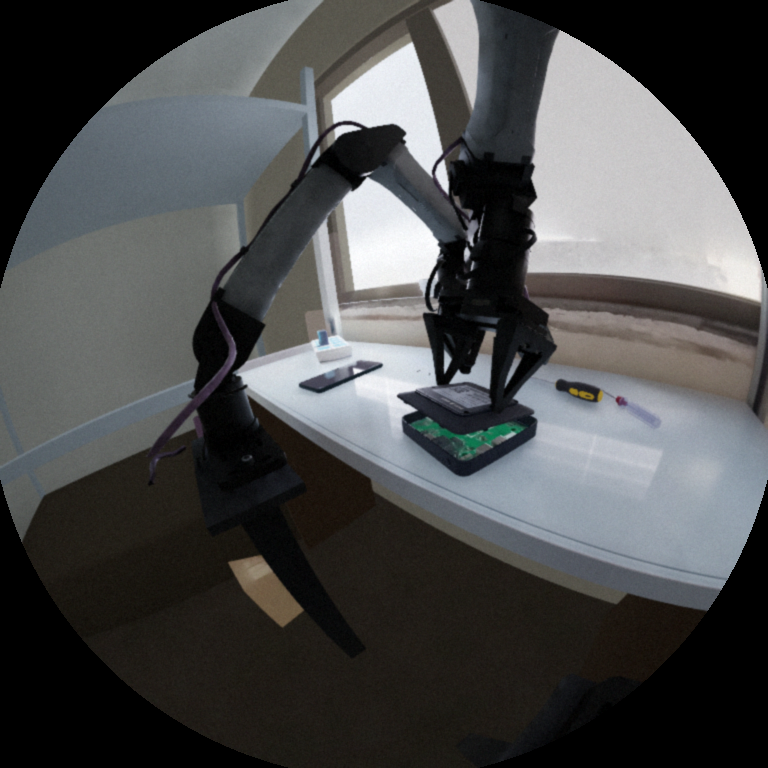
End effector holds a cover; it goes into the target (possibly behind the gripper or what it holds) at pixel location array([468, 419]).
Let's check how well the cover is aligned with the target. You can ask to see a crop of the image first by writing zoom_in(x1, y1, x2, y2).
zoom_in(310, 310, 560, 560)
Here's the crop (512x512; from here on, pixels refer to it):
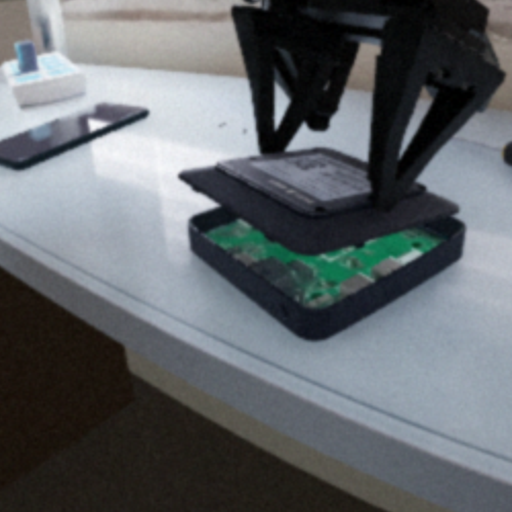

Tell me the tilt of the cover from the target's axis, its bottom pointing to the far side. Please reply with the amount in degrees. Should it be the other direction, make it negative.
-5.7

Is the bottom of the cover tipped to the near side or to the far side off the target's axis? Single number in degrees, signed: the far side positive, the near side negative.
-5.7
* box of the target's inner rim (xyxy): [183, 166, 470, 314]
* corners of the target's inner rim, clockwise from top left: (183, 219), (331, 166), (470, 225), (313, 314)
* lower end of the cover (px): (317, 197)
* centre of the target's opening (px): (325, 223)
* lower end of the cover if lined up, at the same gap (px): (325, 194)
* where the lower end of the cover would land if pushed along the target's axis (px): (317, 226)

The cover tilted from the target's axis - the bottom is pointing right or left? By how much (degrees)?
left, 6.8 deg

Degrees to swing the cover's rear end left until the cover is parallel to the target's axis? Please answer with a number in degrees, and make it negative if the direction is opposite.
+6.8
